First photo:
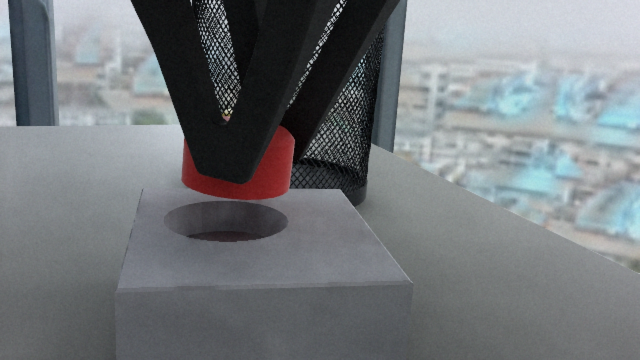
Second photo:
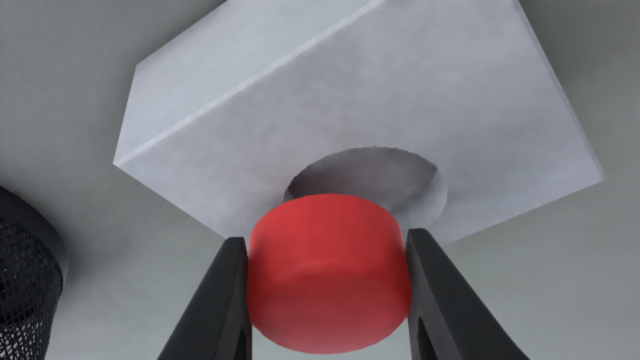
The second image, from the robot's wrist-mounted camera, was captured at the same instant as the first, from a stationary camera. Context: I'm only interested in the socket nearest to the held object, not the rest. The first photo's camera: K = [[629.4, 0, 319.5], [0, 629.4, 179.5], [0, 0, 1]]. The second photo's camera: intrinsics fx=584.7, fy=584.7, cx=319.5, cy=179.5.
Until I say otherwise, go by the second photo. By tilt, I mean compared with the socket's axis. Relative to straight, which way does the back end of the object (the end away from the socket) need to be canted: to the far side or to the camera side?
Far side
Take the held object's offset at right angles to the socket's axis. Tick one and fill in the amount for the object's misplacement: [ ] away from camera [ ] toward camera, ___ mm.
Away from camera, 1.7 mm
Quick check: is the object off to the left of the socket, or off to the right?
It's off to the left.
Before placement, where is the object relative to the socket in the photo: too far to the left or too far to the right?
It's too far to the left.
